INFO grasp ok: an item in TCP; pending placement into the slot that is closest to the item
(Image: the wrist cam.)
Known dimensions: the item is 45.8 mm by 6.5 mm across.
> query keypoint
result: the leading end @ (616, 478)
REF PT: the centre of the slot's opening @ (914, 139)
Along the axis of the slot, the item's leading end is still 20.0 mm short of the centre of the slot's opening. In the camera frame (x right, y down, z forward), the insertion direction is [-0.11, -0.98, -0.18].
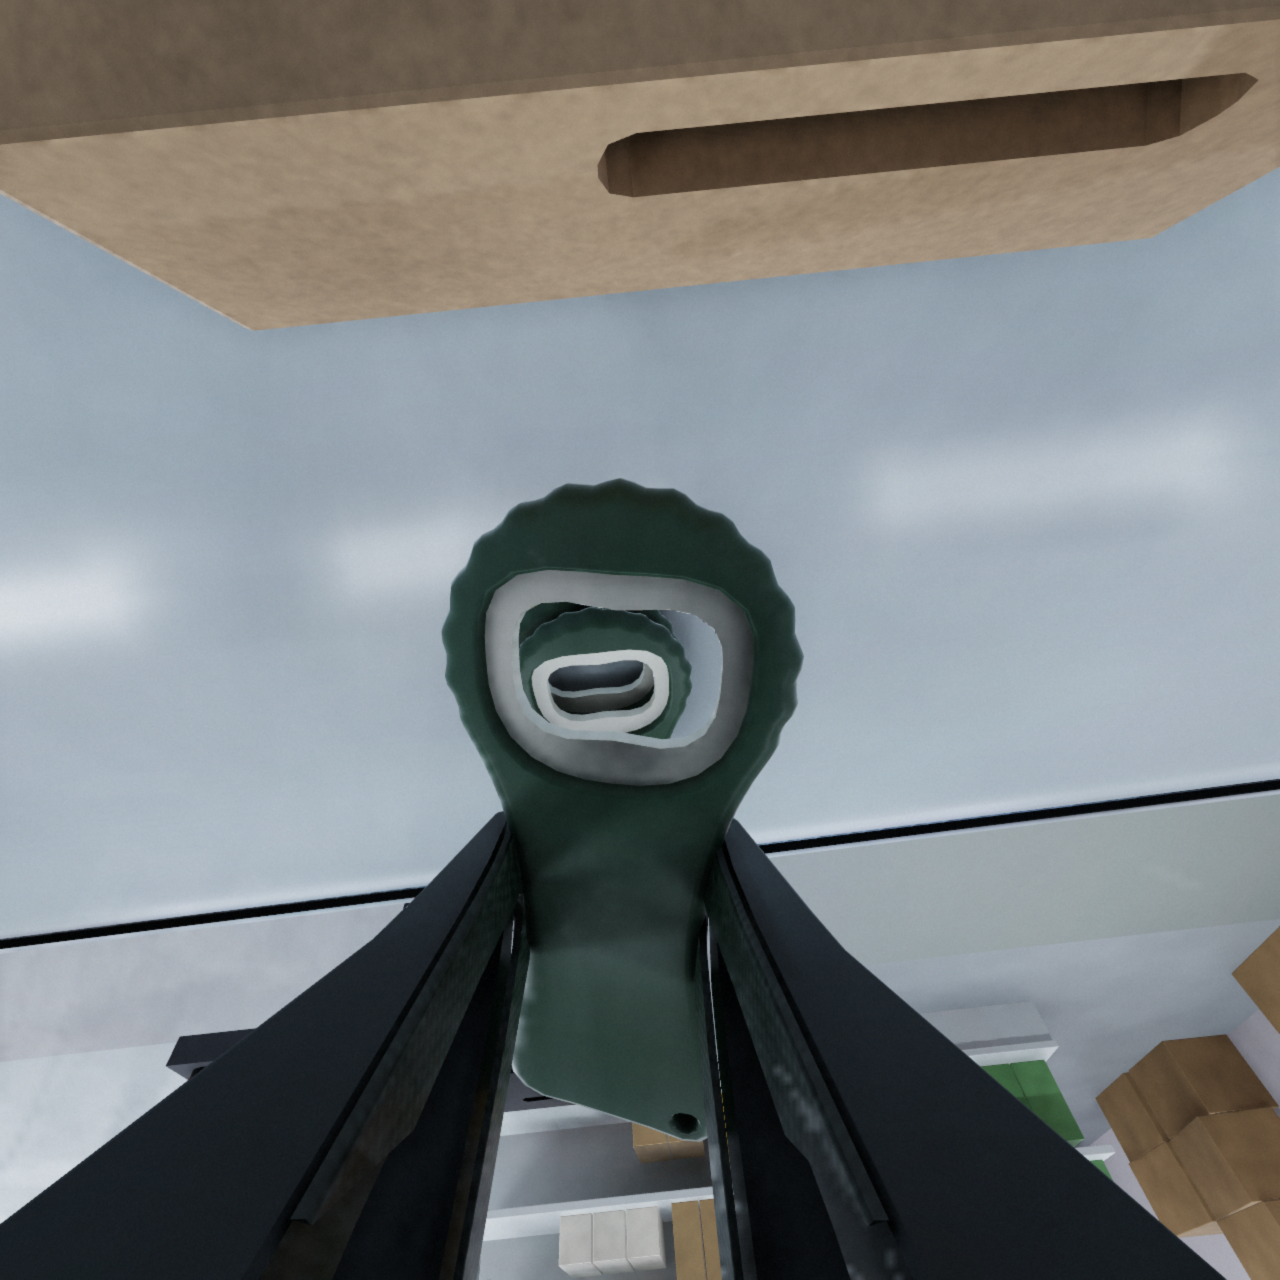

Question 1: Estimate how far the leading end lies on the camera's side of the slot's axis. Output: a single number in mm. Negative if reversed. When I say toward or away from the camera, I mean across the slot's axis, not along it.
-16

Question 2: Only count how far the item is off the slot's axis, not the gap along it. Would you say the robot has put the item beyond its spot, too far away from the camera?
Yes

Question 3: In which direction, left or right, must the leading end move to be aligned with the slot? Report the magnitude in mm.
28 mm right

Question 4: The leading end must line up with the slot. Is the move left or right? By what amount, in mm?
28 mm right

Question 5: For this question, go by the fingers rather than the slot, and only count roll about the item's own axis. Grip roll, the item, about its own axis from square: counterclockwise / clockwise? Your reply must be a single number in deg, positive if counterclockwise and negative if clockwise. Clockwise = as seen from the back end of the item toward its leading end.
10

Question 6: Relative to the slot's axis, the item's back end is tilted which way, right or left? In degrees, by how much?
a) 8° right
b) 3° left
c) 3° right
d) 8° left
d

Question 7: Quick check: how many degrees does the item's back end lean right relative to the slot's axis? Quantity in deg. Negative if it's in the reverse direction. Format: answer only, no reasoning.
-8

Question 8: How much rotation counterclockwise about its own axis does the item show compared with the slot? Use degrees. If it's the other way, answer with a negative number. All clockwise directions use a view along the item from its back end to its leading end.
11

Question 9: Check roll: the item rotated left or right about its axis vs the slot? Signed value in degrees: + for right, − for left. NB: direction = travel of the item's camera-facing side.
-11

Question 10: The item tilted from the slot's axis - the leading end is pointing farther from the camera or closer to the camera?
Closer

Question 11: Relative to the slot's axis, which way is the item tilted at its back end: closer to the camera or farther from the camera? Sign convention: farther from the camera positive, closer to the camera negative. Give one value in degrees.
9

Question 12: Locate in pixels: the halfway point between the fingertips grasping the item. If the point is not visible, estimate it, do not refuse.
(609, 849)

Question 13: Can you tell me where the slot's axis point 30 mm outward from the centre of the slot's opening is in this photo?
(924, 546)

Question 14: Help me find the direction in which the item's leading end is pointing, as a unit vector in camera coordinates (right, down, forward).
[0.00, -0.94, -0.35]

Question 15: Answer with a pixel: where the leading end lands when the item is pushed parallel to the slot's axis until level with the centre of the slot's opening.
(595, 287)
